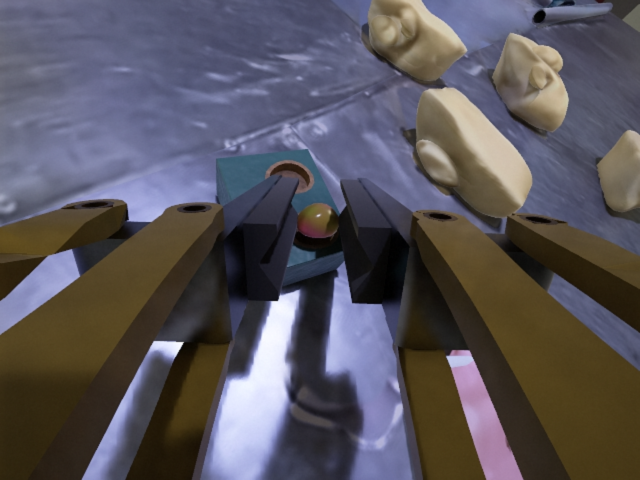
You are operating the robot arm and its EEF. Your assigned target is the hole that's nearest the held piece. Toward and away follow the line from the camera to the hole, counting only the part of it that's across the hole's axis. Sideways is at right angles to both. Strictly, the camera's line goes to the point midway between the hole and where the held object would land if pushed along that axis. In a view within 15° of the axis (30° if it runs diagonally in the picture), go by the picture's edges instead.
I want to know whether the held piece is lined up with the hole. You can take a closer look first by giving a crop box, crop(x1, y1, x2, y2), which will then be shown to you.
crop(260, 180, 360, 280)
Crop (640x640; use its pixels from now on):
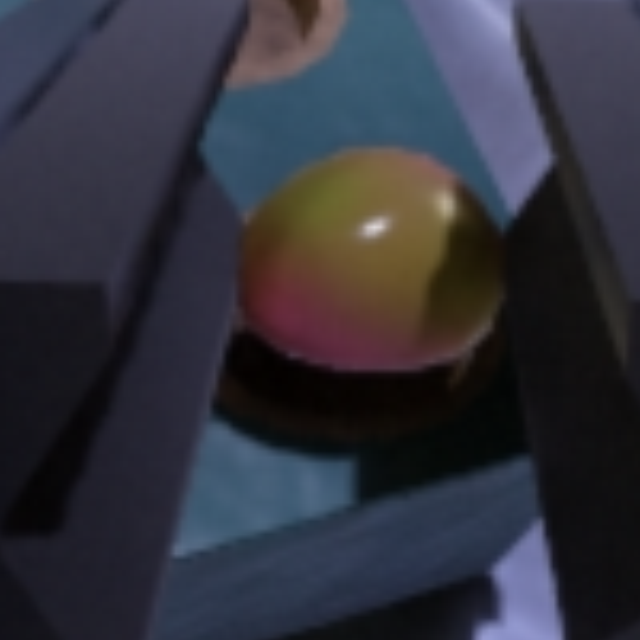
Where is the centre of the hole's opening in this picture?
(342, 318)
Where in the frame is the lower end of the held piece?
(361, 285)
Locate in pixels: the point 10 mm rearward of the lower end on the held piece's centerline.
(401, 211)
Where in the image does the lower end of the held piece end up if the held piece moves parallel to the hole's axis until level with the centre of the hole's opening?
(327, 344)
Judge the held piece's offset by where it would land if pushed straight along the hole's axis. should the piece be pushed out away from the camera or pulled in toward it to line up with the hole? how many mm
pushed out away from the camera, 3 mm
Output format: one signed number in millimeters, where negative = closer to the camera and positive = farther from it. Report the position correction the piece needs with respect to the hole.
3
